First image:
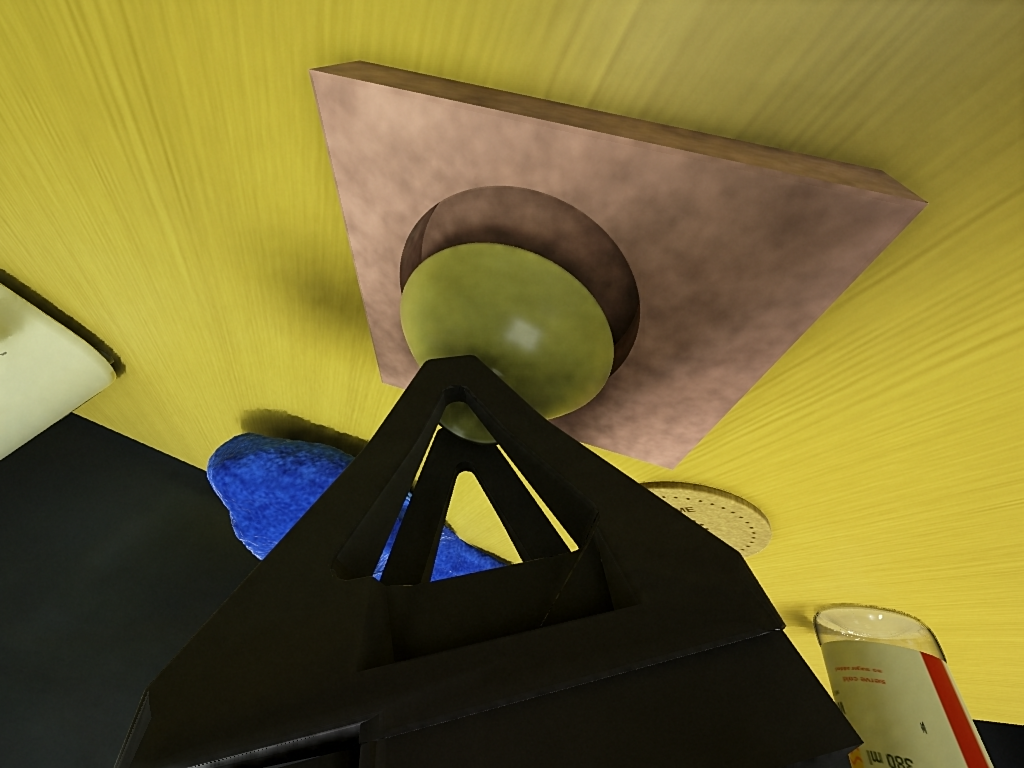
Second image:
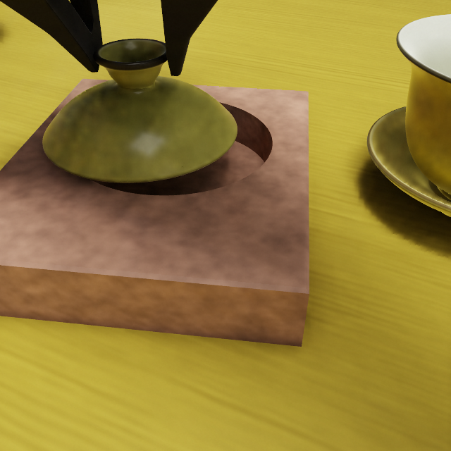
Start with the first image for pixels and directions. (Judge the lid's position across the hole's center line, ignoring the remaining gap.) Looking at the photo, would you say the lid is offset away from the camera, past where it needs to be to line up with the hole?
Yes
